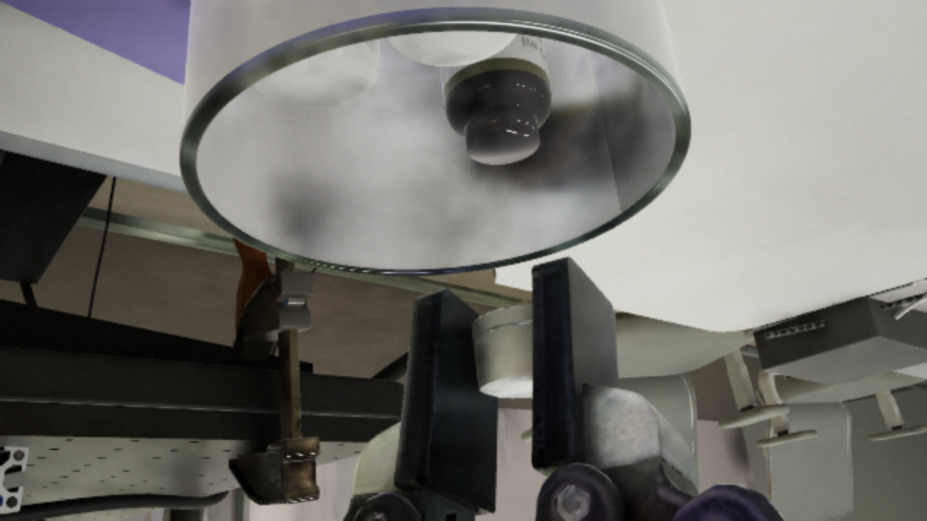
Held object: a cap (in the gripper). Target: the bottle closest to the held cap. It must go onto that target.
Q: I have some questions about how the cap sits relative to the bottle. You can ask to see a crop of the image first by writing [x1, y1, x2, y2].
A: [310, 10, 720, 420]
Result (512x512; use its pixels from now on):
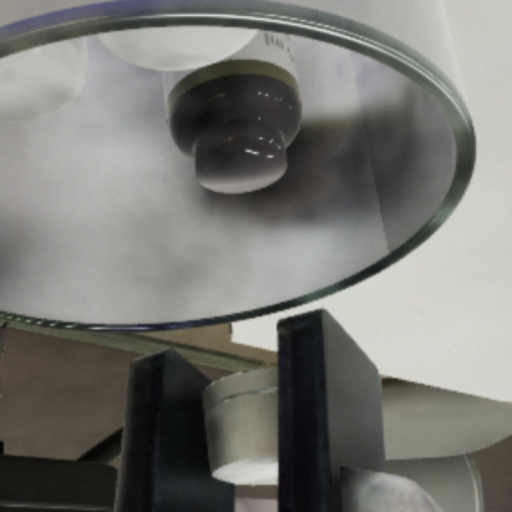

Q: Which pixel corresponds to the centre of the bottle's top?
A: (241, 169)

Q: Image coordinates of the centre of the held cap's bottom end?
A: (269, 388)

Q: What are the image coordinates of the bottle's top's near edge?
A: (238, 144)

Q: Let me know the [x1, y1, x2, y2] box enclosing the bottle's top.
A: [196, 144, 286, 192]

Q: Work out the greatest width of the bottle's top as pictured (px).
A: 91 px

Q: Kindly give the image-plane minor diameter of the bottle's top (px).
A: 47 px

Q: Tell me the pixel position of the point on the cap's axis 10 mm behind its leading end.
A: (276, 449)

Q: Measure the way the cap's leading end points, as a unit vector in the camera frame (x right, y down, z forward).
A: [-0.08, -0.92, 0.39]

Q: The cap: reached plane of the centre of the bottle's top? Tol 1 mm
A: no

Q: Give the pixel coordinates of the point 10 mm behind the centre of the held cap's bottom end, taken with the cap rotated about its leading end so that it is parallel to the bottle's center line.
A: (277, 449)

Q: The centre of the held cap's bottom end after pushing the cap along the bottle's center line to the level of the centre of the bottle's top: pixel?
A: (242, 177)

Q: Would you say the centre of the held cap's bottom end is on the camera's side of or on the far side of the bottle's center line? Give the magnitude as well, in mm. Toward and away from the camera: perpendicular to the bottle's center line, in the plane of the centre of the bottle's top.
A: far side, 2.6 mm
